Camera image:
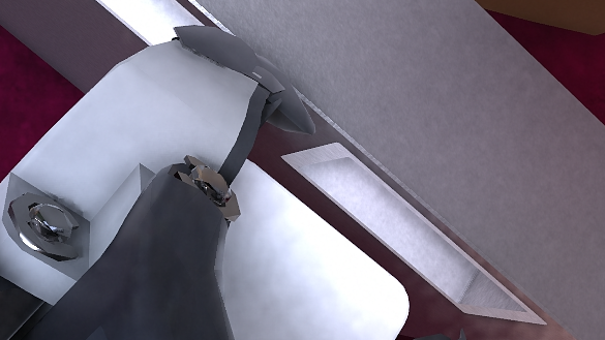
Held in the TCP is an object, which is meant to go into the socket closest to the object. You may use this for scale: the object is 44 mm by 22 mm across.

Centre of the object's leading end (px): (305, 226)
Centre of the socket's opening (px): (408, 237)
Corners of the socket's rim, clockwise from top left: (297, 167), (349, 156), (528, 312), (457, 303)
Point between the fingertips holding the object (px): (285, 259)
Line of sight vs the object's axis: 74°
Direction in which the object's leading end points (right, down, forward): [0.56, -0.75, 0.35]
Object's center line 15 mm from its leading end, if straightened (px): (259, 293)
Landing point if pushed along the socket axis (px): (336, 182)
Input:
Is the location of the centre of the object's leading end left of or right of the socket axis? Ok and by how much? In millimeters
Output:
17.0 mm left
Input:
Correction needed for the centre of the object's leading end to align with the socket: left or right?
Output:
Right
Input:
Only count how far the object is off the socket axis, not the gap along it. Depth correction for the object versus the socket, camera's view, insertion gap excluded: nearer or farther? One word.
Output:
farther
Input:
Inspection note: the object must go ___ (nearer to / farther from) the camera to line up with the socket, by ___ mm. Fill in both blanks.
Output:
Farther from, 3.4 mm
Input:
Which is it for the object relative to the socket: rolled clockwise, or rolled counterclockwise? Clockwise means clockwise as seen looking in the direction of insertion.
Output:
Counterclockwise
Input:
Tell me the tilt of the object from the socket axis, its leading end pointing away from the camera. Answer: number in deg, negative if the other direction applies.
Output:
1
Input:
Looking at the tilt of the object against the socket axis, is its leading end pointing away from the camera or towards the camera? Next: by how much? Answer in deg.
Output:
1° away
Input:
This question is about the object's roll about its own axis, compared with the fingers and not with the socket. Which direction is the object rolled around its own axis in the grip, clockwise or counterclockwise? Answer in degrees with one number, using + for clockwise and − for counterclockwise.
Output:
-3
